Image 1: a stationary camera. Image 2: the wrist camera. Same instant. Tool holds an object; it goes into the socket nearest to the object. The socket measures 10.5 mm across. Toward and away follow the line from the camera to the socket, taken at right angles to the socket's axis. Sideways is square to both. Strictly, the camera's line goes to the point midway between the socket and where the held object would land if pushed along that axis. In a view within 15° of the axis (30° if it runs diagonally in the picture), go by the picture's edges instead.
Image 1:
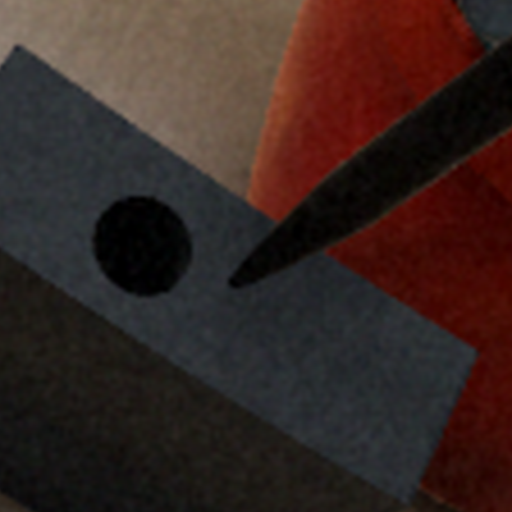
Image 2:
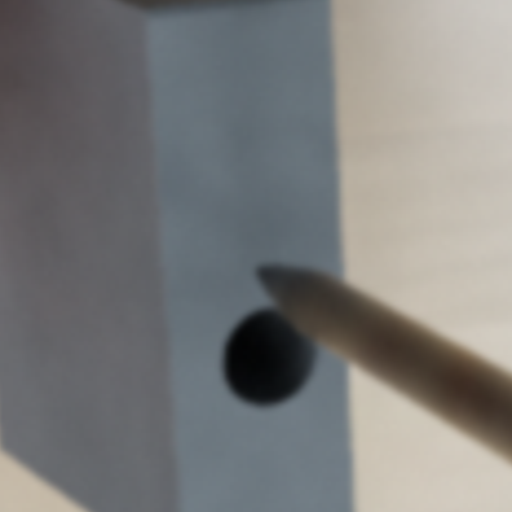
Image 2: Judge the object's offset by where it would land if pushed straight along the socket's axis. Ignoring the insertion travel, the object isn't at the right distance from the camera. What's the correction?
Move it farther from the camera.
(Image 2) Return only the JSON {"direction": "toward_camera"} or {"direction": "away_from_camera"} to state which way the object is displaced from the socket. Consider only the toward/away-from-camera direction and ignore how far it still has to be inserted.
{"direction": "toward_camera"}
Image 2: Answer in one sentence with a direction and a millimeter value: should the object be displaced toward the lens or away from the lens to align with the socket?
It should be displaced 7 mm away from the lens.
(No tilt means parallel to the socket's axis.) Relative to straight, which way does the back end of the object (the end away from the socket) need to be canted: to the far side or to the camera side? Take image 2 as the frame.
Far side
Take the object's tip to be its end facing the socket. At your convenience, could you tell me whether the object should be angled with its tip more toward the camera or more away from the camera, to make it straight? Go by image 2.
Toward
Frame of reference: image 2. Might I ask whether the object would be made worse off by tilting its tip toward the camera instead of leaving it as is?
No
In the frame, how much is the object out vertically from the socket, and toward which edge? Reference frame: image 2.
7 mm, toward the top edge
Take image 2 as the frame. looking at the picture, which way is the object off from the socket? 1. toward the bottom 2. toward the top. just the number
2
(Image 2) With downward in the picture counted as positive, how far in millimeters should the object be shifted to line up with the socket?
+7 mm
